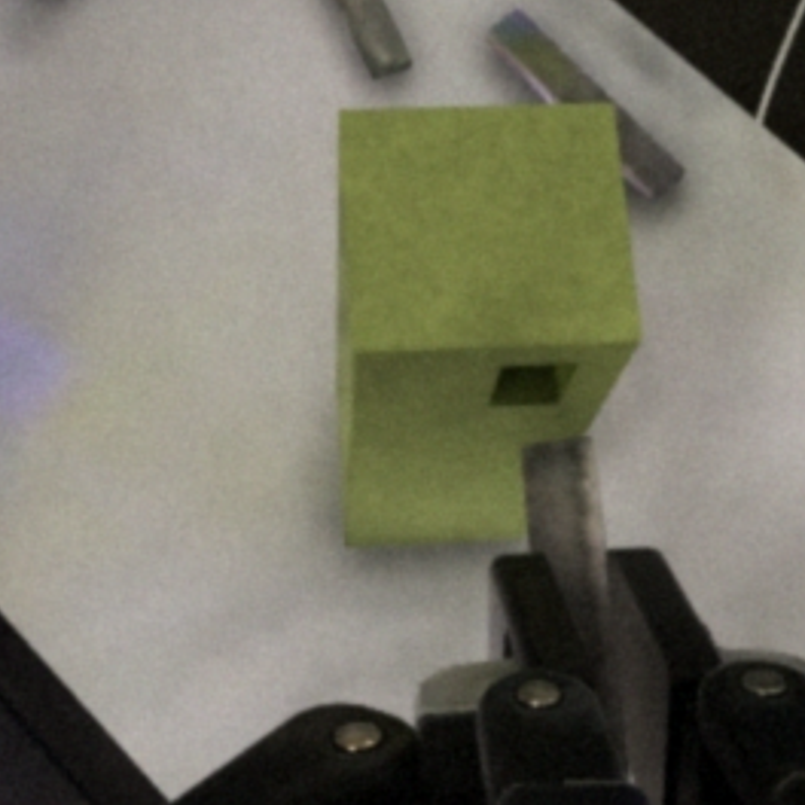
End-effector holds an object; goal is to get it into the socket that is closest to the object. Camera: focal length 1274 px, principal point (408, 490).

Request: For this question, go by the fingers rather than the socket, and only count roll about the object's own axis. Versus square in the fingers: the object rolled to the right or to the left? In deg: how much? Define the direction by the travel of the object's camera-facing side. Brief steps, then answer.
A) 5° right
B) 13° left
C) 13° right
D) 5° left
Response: Across its leading end, its midline runs from (526, 461) to (595, 453)
Square in the fingers, that would run from (526, 459) to (594, 456)
So it's rolled about 13° to the left
Answer: B
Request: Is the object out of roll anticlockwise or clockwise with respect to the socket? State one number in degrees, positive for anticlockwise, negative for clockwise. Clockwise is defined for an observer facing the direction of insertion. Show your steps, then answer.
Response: Across its leading end, its midline runs from (526, 461) to (595, 453)
Matched to the socket, that would run from (526, 458) to (594, 456)
So it's rolled about 15° anticlockwise
Answer: 15
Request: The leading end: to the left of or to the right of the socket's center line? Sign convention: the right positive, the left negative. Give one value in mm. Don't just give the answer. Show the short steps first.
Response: Leading end at (560, 457), socket at (531, 385)
Gap along the axis ≈ 10.0 mm
Pushed straight in, it lands at (553, 391)
Its miss has a component of 21.1 px to the right
Scale that way ≈ 7.06 px/mm
Offset = 21.1 / 7.06 = 3.0 mm
Answer: 3.0
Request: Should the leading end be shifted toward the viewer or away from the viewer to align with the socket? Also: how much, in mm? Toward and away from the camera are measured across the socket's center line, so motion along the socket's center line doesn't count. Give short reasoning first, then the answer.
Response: Leading end at (560, 457), socket at (531, 385)
Gap along the axis ≈ 10.0 mm
Pushed straight in, it lands at (553, 391)
Its miss has a component of 7.7 px away from the viewer
Scale that way ≈ 2.39 px/mm
Offset = 7.7 / 2.39 = 3.2 mm
Answer: 3.2 mm toward
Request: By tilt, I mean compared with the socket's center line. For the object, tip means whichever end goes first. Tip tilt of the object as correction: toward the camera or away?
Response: As correction, the tip should be tilted 5° toward the camera.
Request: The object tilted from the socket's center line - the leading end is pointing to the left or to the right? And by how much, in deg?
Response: 0°
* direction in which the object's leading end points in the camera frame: [-0.05, -0.93, 0.35]
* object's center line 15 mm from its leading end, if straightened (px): (571, 561)
